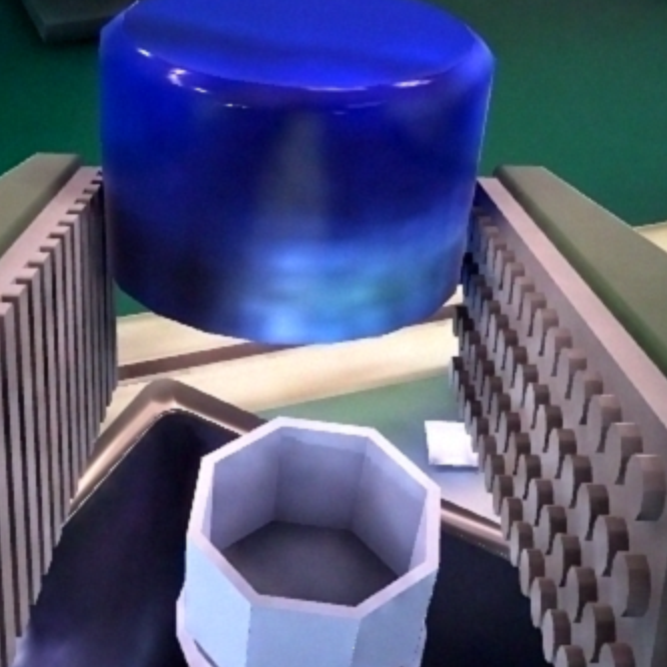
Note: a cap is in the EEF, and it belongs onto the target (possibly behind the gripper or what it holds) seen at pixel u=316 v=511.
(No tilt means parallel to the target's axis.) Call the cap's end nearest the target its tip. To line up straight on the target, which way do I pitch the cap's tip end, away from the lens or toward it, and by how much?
Away from the lens, 12°

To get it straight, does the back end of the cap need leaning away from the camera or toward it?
Toward the camera

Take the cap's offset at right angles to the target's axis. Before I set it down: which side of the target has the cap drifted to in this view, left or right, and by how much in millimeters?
Left, 7 millimeters
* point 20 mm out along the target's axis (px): (335, 380)
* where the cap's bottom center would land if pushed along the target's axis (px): (263, 456)
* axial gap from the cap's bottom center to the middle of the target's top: 29 mm
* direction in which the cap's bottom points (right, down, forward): [-0.05, 0.82, 0.57]
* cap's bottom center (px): (282, 252)
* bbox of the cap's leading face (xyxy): [103, 179, 460, 344]

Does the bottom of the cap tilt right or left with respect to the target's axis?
right
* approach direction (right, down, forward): [-0.05, 0.69, 0.72]

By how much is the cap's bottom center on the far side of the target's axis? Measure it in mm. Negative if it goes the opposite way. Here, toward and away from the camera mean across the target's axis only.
7

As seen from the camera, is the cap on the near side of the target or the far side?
far
